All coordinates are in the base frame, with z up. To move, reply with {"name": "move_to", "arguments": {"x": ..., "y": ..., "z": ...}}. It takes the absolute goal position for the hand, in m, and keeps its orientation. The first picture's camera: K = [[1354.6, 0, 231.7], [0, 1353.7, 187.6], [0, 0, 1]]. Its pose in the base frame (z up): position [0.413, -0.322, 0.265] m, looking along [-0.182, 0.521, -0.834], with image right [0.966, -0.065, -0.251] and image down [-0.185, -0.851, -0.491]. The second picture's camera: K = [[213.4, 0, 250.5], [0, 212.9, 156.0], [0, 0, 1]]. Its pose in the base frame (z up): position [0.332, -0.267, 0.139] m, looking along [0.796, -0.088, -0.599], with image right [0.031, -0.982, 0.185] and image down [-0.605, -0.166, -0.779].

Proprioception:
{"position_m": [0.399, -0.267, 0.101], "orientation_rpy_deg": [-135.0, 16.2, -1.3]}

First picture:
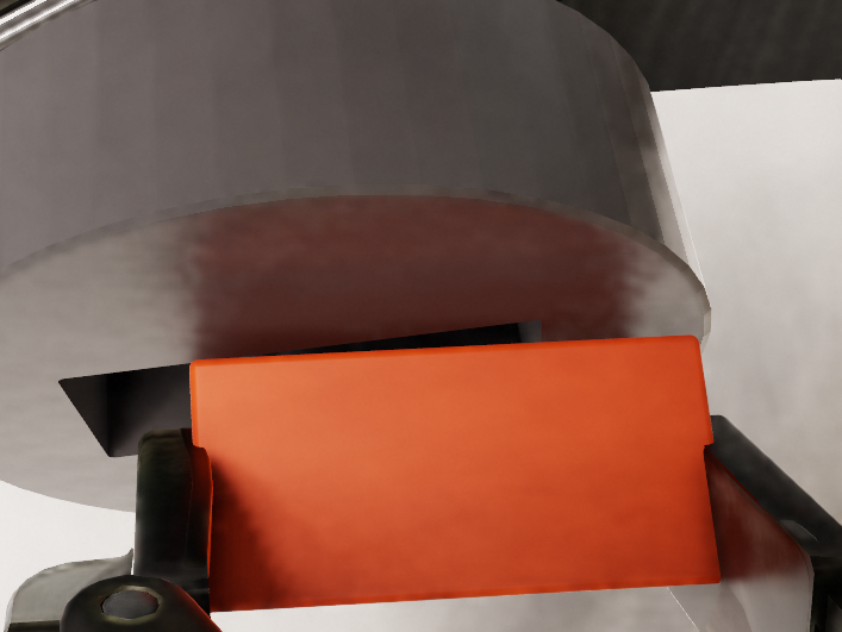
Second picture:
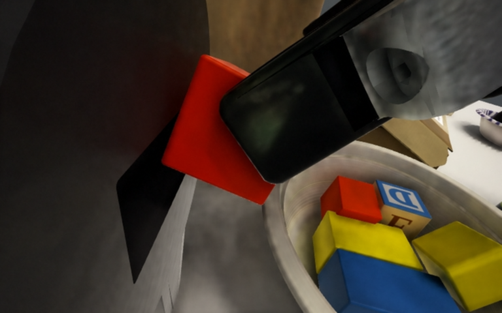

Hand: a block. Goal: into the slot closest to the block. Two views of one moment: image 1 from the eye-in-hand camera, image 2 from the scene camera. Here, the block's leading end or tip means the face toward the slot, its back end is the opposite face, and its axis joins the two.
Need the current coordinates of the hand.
[0.399, -0.267, 0.101]
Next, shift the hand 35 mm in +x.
{"name": "move_to", "arguments": {"x": 0.434, "y": -0.267, "z": 0.101}}
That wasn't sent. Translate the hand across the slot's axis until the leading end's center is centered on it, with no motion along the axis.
{"name": "move_to", "arguments": {"x": 0.381, "y": -0.267, "z": 0.087}}
